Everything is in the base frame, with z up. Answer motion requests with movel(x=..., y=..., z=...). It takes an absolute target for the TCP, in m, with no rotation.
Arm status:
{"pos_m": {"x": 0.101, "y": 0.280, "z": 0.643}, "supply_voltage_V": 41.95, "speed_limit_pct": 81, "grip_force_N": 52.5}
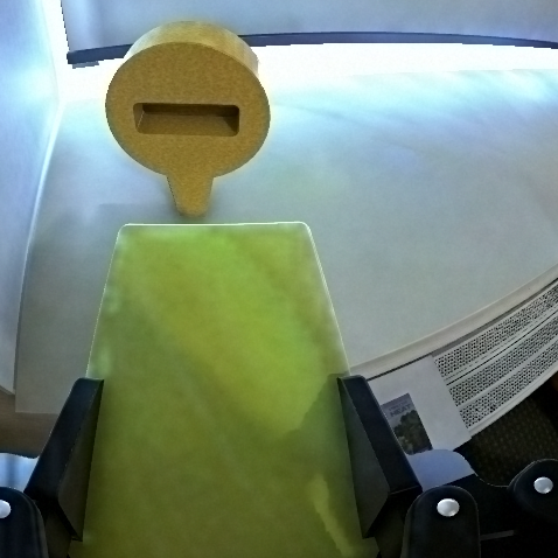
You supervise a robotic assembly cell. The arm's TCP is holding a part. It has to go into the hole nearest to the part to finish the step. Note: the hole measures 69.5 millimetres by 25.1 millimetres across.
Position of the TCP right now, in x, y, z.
{"x": 0.101, "y": 0.280, "z": 0.643}

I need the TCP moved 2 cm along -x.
movel(x=0.081, y=0.280, z=0.643)
